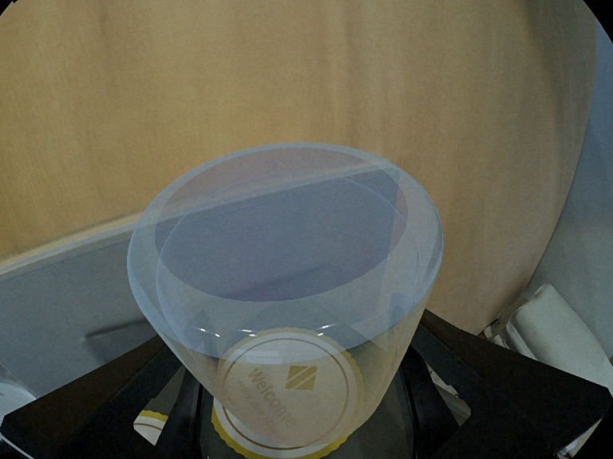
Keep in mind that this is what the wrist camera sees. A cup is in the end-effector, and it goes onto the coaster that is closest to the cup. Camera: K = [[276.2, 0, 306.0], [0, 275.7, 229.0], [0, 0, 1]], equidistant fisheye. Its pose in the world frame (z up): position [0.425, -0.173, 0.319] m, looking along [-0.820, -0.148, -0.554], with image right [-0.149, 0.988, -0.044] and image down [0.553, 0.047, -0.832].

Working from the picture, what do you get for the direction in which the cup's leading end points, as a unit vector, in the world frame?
[-0.10, 0.00, -1.00]
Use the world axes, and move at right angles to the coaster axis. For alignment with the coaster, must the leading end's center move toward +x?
yes
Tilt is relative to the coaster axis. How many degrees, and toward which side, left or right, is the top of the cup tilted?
1.7 degrees, left
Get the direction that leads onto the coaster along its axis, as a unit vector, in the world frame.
[0.00, 0.00, -1.00]
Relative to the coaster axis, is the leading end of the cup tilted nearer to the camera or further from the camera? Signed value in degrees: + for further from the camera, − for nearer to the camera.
+5.3
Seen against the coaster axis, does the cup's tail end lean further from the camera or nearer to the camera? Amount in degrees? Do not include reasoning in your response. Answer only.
nearer, 5.3°
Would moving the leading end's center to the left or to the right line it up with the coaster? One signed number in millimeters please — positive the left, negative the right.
+10.7
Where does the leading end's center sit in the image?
(302, 363)
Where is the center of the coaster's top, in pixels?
(283, 389)
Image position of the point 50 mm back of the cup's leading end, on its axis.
(291, 290)
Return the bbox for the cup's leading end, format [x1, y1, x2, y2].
[219, 296, 388, 446]
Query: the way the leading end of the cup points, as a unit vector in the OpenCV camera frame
[0.05, 0.77, 0.63]
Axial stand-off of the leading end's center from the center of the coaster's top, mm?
27.3 mm
